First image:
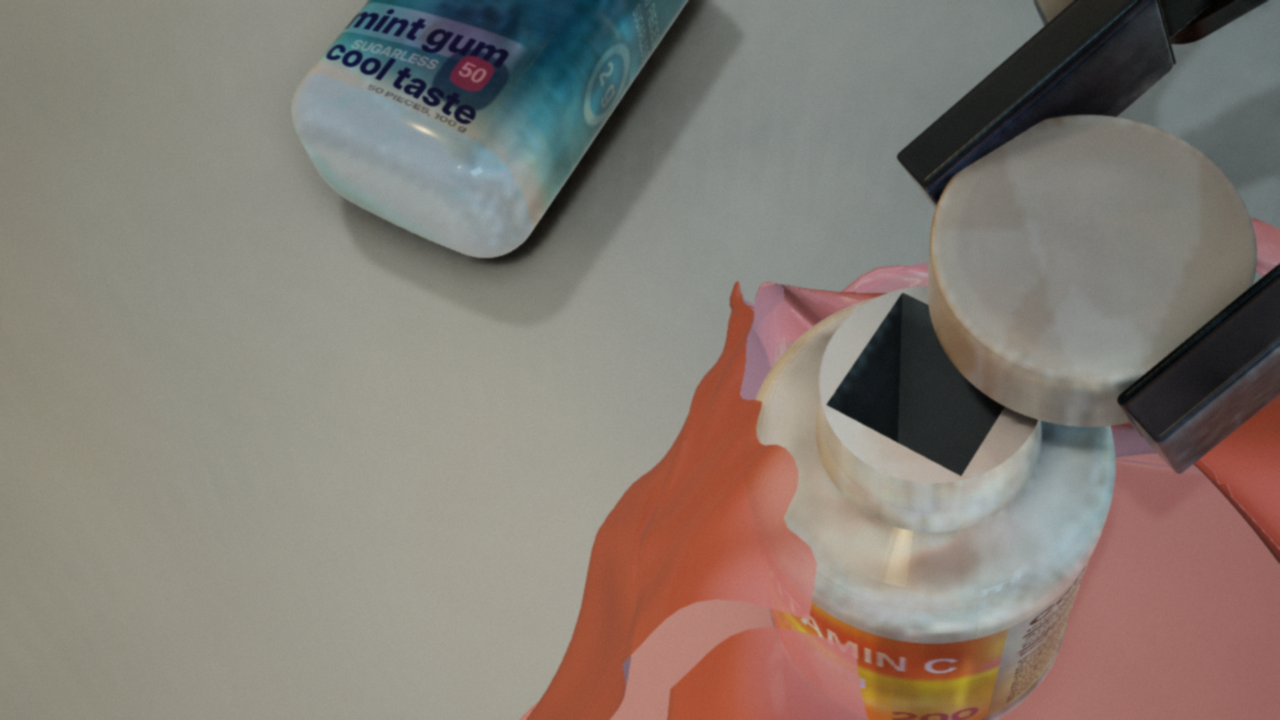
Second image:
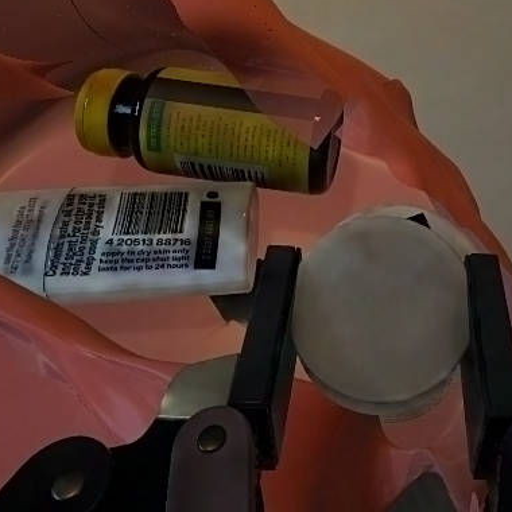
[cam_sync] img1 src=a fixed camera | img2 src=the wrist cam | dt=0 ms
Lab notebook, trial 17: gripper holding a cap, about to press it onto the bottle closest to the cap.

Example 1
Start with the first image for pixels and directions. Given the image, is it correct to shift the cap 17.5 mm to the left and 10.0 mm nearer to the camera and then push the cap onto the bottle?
Yes. It's already straight, so go ahead.
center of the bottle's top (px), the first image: [930, 381]
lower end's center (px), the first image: [1079, 291]
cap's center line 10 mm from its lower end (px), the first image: [1088, 252]
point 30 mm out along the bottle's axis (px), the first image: [938, 266]
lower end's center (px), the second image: [381, 318]
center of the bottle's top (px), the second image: [402, 258]
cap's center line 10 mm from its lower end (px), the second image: [382, 303]
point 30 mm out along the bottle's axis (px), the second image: [411, 206]
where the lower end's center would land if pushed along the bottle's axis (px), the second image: [379, 333]
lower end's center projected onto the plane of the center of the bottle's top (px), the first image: [1068, 337]
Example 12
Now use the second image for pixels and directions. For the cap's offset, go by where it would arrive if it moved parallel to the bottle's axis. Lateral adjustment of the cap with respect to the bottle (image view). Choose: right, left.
Right
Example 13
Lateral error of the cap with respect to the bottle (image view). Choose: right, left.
Left
